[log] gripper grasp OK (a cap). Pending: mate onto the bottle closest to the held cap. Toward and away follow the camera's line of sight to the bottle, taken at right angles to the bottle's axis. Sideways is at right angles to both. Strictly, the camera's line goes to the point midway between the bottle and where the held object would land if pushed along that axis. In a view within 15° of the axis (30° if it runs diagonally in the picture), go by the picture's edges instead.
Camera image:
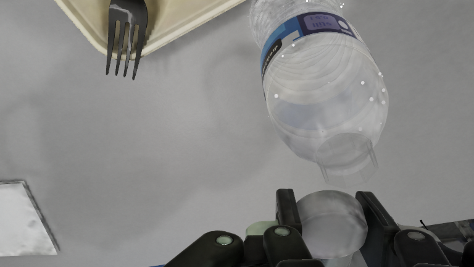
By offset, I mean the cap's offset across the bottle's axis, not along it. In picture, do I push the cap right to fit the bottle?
Yes
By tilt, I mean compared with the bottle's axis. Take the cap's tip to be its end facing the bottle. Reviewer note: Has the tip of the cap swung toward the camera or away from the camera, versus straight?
The tip has swung 2° away from the camera.
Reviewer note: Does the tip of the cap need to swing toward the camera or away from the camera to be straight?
The tip needs to swing 2° toward the camera.
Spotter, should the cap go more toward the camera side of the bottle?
Yes
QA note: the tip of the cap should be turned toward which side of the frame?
Left
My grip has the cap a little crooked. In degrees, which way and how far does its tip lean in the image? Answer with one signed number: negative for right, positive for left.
-3°
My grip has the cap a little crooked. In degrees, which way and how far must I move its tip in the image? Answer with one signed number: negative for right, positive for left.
3°
